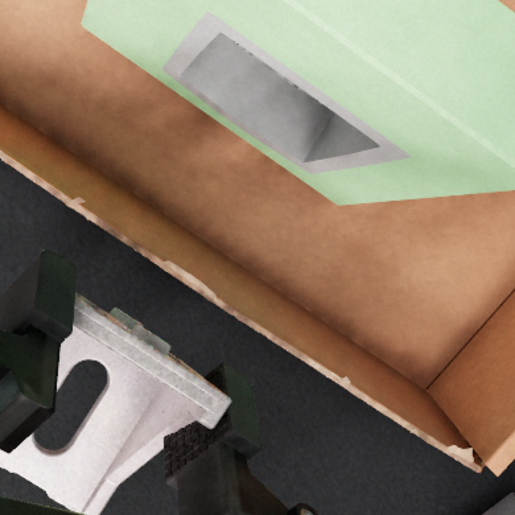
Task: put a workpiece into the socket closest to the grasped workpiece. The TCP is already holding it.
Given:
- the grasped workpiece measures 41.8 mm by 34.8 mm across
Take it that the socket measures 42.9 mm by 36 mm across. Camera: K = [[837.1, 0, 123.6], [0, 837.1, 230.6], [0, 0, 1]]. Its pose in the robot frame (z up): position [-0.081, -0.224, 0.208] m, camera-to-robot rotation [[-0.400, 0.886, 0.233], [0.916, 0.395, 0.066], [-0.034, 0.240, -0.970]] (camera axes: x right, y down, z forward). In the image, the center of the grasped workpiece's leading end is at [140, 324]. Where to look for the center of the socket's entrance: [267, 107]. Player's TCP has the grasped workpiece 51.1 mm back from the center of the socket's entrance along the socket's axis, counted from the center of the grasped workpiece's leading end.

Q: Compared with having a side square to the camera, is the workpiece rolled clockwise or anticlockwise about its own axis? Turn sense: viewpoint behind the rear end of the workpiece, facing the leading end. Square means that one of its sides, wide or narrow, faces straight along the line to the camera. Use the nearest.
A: Clockwise
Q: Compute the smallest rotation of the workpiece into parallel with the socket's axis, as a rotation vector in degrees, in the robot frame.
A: [0, 0, 0]
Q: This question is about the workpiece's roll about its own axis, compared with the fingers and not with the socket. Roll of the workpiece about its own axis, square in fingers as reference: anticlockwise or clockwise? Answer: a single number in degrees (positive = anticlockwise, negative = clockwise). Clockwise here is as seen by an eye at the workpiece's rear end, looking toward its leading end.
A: 14.0
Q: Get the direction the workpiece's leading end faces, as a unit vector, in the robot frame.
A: [-0.94, 0.17, -0.29]
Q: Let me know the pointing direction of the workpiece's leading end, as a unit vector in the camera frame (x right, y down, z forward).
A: [0.54, -0.84, 0.07]
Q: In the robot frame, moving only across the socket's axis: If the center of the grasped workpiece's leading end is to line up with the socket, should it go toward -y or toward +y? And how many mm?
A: -y, 3 mm
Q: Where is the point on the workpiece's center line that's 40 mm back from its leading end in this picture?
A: [30, 495]
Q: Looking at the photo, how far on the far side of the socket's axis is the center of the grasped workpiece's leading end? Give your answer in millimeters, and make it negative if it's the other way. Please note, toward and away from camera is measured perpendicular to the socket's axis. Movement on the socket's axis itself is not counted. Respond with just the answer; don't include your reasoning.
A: 0
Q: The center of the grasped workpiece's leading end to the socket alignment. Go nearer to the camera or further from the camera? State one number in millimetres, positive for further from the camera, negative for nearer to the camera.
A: 0
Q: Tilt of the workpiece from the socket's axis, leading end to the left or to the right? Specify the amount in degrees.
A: Left, 0.4°
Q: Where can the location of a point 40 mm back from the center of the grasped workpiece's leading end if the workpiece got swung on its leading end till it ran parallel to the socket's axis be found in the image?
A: [28, 495]
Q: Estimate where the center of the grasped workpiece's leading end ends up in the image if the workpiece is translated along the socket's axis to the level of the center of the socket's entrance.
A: [277, 114]
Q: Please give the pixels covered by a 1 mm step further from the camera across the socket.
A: 1.4
